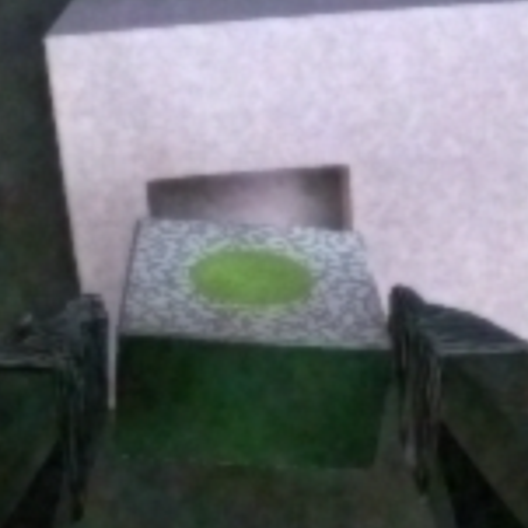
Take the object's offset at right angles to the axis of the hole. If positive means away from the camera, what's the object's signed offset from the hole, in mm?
-3.5 mm
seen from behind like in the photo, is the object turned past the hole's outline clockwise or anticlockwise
clockwise
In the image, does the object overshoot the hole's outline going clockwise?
Yes.
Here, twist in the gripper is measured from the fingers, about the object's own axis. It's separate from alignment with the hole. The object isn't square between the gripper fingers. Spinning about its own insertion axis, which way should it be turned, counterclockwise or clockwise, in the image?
counterclockwise
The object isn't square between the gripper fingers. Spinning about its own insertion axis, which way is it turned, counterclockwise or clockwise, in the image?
clockwise
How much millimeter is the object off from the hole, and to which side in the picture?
1.6 mm to the left
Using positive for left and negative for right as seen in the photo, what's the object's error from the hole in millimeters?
+1.6 mm
